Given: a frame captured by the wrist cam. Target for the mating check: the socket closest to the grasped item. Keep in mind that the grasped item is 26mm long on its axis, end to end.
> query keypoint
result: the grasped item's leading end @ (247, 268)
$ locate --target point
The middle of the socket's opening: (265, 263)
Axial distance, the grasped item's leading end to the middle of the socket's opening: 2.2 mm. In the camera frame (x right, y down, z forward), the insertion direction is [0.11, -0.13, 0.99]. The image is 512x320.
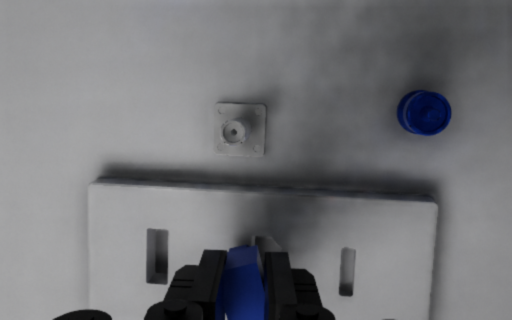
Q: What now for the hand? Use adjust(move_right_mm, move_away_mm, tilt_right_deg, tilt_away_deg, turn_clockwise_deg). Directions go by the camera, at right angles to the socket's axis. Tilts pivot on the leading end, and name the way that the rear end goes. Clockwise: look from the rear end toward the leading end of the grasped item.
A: adjust(5.5, -2.9, -6, 1, 0)
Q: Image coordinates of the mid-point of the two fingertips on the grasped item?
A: (244, 291)
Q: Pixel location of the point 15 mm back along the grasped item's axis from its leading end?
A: (245, 286)
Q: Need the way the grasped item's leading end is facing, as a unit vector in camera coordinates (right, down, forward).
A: [0.01, -0.14, 0.99]
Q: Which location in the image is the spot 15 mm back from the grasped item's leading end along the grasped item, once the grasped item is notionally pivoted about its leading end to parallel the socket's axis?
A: (240, 285)
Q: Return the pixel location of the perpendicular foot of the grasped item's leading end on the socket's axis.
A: (265, 265)
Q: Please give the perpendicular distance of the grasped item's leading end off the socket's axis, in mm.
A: 6.2
